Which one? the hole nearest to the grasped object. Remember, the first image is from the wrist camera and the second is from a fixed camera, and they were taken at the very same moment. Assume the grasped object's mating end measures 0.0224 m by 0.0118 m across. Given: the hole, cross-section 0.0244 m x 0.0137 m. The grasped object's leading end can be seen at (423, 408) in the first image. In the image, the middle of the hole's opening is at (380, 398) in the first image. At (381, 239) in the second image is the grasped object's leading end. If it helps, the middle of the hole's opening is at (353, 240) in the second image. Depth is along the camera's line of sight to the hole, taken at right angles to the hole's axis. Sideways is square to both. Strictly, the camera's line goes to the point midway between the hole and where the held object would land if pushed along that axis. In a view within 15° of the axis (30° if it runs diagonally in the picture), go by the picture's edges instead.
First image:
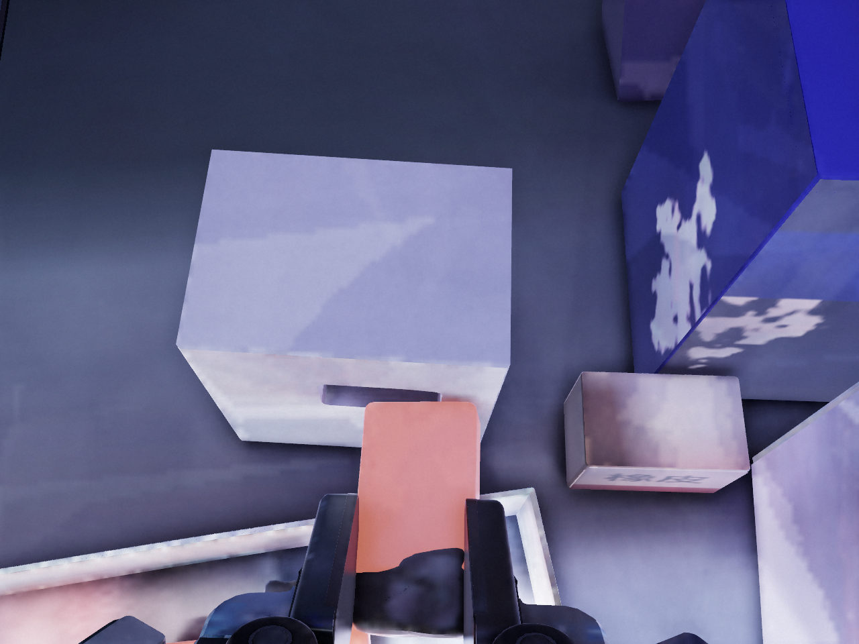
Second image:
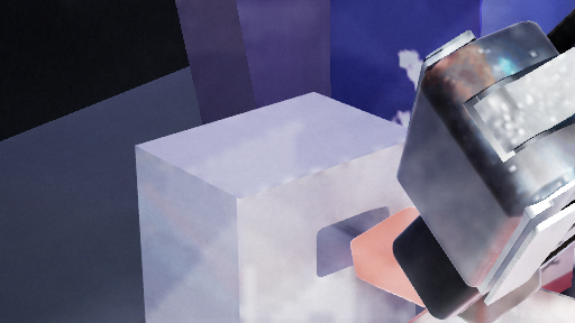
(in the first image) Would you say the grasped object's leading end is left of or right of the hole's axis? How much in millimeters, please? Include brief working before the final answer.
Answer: Leading end at (423, 408), hole at (380, 398)
Gap along the axis ≈ 1.0 mm
Pushed straight in, it lands at (423, 404)
Its miss has a component of 43.7 px right
Scale that way ≈ 4.96 px/mm
Offset = 43.7 / 4.96 = 8.8 mm
Final answer: 8.8 mm right

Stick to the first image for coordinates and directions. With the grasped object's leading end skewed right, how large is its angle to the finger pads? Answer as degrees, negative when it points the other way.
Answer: 1

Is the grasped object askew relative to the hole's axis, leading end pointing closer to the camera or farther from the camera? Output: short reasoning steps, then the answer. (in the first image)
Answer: Leading end at (423, 408)
30 mm back along its center line: (416, 560)
If it were straight, that would be at (415, 561)
The difference has a component of 1.2 px closer to the camera
At about 0.67 px/mm, that's 1.2 / 0.67 = 1.8 mm
Its rear end leans asin(1.8 / 30) = 3° that way, so its leading end points farther from the camera
Final answer: Farther

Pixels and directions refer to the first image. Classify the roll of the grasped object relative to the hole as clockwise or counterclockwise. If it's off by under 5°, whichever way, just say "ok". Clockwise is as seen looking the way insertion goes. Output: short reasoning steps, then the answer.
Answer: Across its leading end, its midline runs from (370, 409) to (478, 408)
Matched to the hole, that would run from (368, 405) to (478, 411)
So it's rolled about 10° counterclockwise
Final answer: Counterclockwise
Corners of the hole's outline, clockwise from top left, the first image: (316, 384), (442, 391), (439, 411), (322, 405)
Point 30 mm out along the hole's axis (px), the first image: (368, 552)
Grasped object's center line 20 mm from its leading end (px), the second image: (439, 262)
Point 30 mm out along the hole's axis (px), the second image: (441, 284)
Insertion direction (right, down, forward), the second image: [-0.64, -0.29, 0.71]
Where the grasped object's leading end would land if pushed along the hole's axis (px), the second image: (379, 237)
